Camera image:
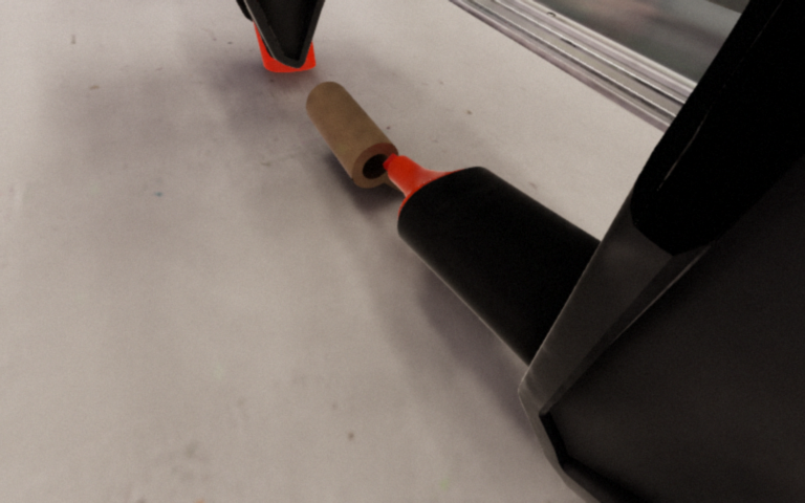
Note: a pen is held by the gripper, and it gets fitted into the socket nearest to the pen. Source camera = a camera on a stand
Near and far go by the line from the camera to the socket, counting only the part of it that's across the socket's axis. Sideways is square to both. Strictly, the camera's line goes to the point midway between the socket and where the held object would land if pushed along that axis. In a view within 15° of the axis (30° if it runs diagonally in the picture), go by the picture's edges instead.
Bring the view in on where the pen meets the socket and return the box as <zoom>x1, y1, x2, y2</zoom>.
<zoom>340, 90, 470, 220</zoom>
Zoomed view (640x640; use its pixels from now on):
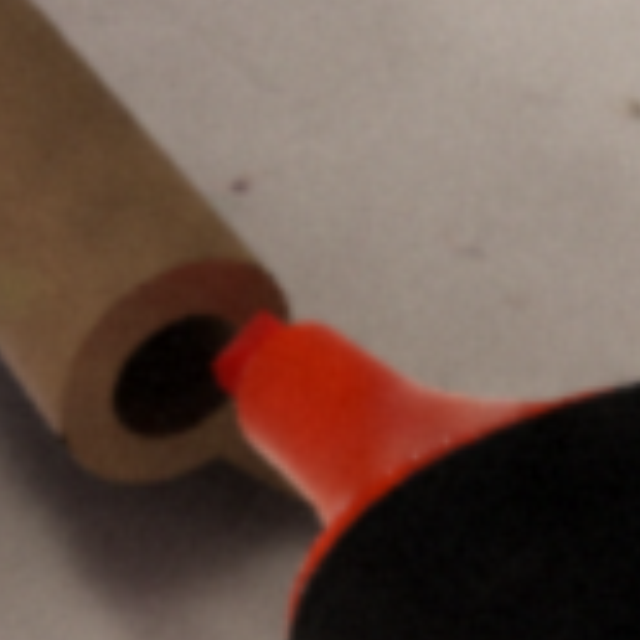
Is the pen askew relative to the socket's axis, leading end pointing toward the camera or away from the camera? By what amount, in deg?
11.1° away
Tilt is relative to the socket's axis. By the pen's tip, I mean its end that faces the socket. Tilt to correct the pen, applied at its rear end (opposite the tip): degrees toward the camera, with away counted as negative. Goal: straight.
-11.1°
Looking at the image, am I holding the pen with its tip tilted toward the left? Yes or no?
Yes
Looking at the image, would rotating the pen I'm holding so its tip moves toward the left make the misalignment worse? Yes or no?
Yes
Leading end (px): (235, 341)
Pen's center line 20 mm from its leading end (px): (433, 495)
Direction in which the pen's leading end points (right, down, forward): [-0.54, -0.60, 0.58]
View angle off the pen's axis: 38.9°
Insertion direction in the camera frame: [-0.53, -0.75, 0.40]
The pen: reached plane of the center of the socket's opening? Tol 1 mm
Yes
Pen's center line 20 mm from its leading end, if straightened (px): (420, 565)
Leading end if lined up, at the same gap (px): (186, 385)
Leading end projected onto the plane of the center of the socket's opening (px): (229, 334)
